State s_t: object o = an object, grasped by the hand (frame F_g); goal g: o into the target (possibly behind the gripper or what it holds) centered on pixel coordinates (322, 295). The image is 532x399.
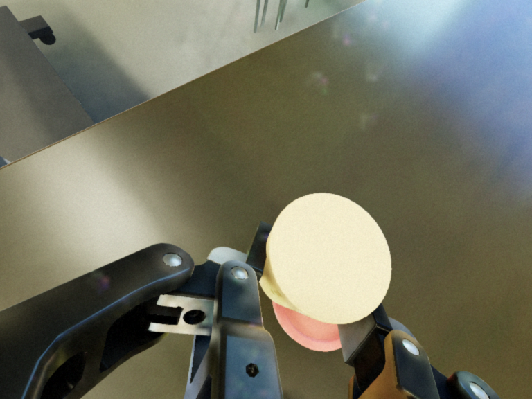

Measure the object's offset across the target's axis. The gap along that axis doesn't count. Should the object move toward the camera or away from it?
away
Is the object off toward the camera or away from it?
toward
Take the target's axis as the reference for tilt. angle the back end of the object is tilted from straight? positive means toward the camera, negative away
-2°
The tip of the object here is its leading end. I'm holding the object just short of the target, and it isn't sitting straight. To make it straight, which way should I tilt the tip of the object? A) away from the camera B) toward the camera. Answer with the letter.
A
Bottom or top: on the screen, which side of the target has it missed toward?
top
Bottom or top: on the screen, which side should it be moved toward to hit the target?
bottom
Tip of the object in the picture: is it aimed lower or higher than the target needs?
lower
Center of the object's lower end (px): [291, 269]
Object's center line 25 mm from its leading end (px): [306, 263]
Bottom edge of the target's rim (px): [329, 342]
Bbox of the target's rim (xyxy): [281, 253, 361, 342]
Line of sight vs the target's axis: 21°
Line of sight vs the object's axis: 18°
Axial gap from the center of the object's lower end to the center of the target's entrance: 3.1 mm
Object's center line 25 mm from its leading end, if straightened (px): [305, 265]
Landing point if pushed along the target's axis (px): [289, 270]
